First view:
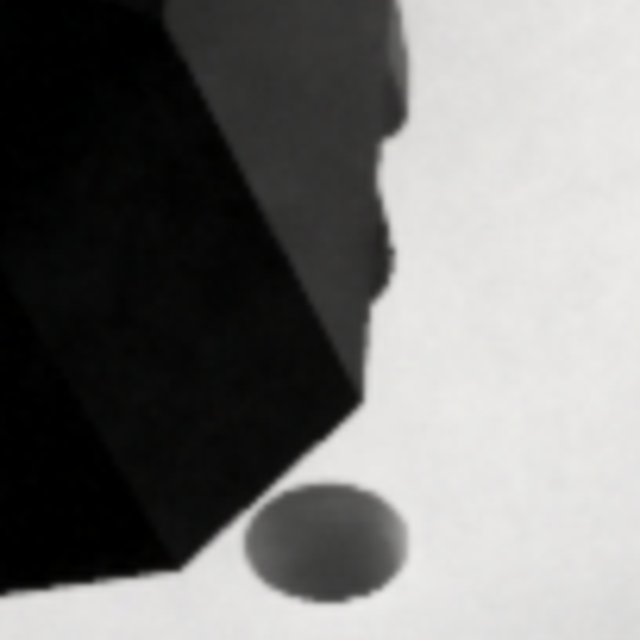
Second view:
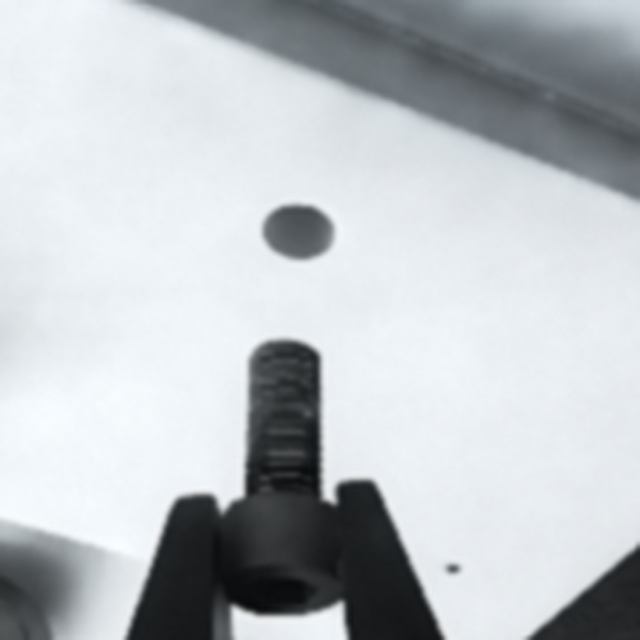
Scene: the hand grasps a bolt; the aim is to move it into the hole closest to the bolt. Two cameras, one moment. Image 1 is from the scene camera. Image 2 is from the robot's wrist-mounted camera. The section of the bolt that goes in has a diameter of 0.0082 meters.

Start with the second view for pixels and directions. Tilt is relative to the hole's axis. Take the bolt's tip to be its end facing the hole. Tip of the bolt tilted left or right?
Left

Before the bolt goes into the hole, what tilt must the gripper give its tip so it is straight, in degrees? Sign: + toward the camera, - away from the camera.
-6.7°
